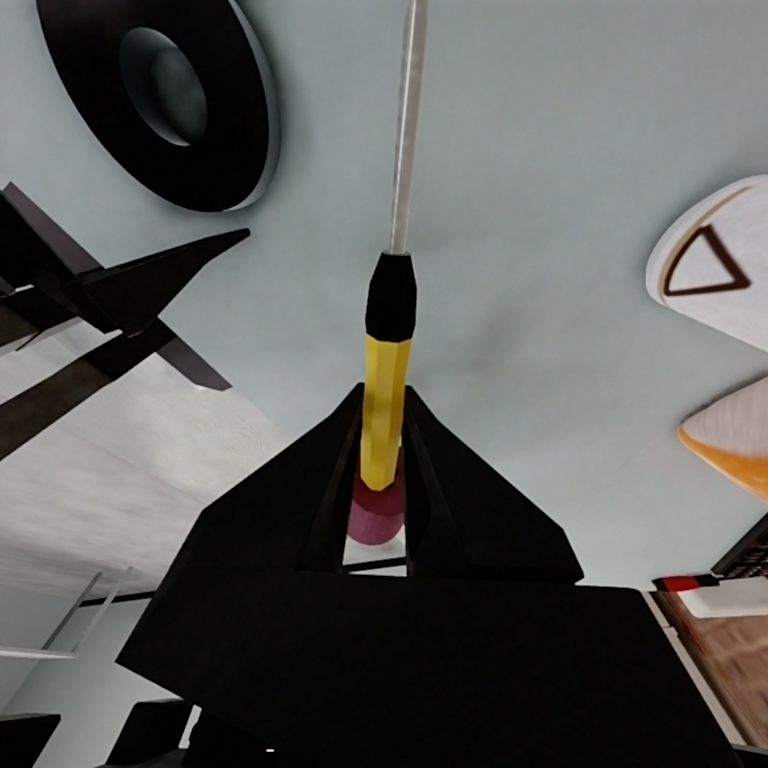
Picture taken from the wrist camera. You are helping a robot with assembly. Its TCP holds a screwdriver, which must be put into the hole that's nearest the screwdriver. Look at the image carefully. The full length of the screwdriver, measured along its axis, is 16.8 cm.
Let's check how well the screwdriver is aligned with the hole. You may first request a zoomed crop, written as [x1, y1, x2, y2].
[300, 390, 450, 540]
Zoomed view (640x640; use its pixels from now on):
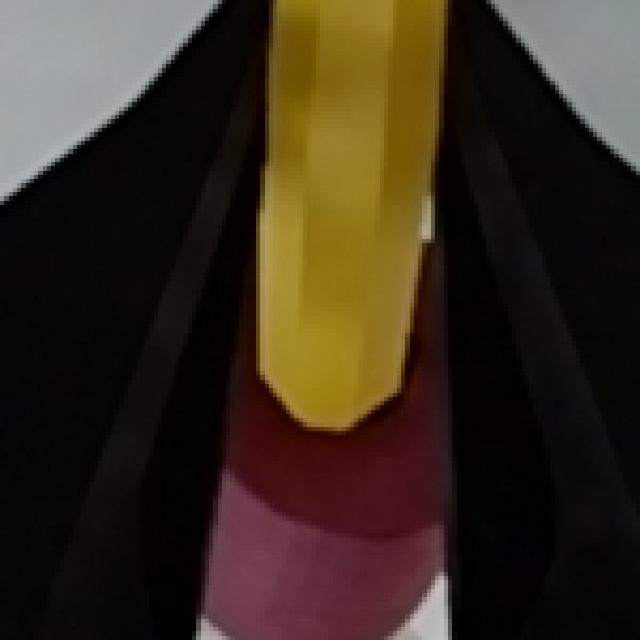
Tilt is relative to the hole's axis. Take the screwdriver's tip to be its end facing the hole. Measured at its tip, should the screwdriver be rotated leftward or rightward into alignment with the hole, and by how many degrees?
Leftward, 8°
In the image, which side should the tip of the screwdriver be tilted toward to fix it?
Left
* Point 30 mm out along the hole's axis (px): (404, 226)
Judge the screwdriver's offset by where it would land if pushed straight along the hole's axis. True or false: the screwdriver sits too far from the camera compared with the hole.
False
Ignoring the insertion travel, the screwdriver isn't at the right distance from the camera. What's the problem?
It's too close to the camera.
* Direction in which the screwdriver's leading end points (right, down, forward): [-0.06, 0.78, 0.62]
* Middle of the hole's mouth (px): (357, 354)
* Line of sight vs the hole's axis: 33 degrees
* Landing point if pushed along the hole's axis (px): (327, 395)
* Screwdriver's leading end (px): (329, 389)
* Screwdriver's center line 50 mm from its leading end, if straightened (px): (413, 148)
